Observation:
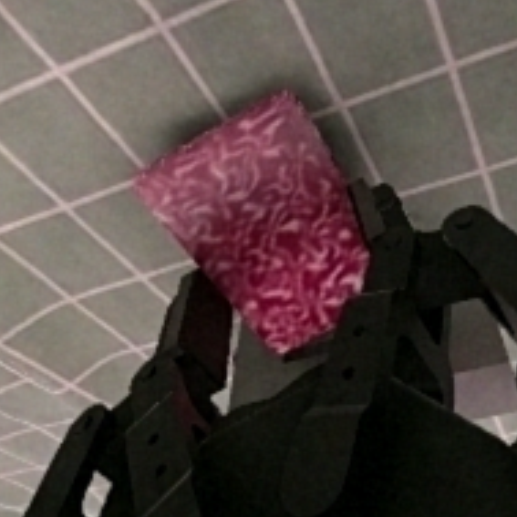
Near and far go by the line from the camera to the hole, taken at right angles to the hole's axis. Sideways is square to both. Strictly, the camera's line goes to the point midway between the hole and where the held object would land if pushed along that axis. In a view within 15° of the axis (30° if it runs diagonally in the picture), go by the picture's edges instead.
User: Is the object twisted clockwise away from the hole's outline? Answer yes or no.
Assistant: No
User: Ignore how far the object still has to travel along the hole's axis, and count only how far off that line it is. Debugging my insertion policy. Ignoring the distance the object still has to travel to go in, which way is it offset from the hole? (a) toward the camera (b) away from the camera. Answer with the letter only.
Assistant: b
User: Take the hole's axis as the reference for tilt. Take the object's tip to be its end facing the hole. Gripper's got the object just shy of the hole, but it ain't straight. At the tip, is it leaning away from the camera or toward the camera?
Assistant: Toward
